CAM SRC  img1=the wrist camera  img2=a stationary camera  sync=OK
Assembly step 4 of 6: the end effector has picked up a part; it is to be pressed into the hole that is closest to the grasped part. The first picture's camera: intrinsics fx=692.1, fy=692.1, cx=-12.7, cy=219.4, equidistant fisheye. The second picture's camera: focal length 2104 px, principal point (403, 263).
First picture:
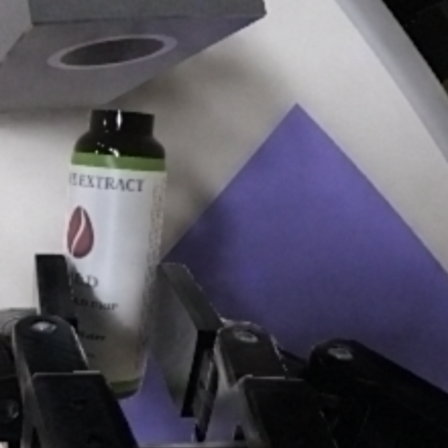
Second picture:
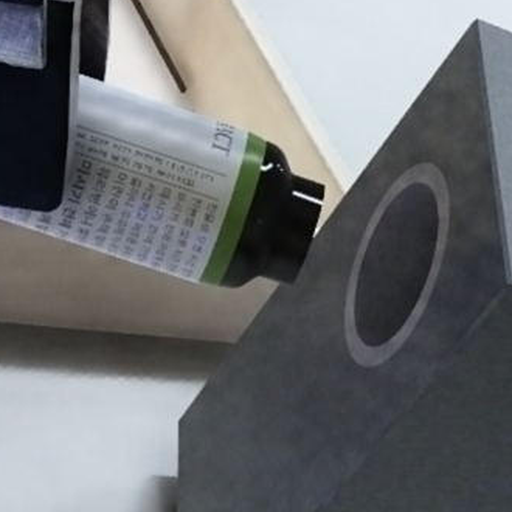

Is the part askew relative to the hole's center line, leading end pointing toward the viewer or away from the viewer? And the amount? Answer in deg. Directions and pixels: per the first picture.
toward, 5 degrees
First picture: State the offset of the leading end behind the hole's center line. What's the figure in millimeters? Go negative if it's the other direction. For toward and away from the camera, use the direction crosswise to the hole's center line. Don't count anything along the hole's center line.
0.1
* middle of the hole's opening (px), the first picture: (112, 52)
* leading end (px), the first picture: (122, 112)
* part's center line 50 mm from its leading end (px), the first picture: (104, 313)
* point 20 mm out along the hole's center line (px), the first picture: (125, 132)
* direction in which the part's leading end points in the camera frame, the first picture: [0.07, -0.99, -0.12]
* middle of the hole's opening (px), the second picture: (395, 264)
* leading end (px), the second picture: (306, 235)
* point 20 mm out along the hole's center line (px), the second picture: (277, 224)
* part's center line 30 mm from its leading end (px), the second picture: (114, 170)
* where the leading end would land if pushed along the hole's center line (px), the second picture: (394, 265)
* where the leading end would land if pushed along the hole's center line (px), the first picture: (112, 52)
